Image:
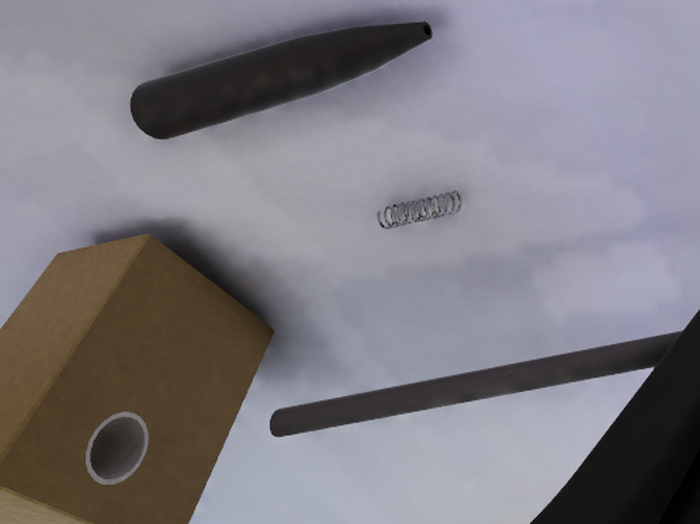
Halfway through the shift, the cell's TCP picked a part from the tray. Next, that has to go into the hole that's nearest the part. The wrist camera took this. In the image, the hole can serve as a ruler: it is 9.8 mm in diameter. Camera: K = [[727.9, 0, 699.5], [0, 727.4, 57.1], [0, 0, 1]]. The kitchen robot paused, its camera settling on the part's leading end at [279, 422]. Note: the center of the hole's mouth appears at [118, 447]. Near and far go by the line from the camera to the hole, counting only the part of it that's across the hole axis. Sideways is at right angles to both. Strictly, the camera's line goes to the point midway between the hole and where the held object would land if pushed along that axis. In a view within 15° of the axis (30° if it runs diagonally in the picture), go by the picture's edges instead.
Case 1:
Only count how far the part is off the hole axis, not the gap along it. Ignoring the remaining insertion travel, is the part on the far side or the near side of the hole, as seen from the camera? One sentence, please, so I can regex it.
It is on the near side.
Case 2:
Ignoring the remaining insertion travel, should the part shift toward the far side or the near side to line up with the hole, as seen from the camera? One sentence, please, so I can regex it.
It should shift toward the far side.
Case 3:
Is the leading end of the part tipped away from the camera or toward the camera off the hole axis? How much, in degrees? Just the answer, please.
0°
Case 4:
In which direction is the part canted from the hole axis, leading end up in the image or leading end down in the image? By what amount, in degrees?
Down, 1°
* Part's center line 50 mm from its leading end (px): [560, 369]
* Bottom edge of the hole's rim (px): [114, 479]
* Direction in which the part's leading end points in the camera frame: [-0.96, 0.24, 0.14]
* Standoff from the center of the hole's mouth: 3.38 cm
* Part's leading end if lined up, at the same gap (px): [286, 419]
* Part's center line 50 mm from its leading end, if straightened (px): [560, 376]
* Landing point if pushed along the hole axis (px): [109, 450]
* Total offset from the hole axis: 0.16 cm
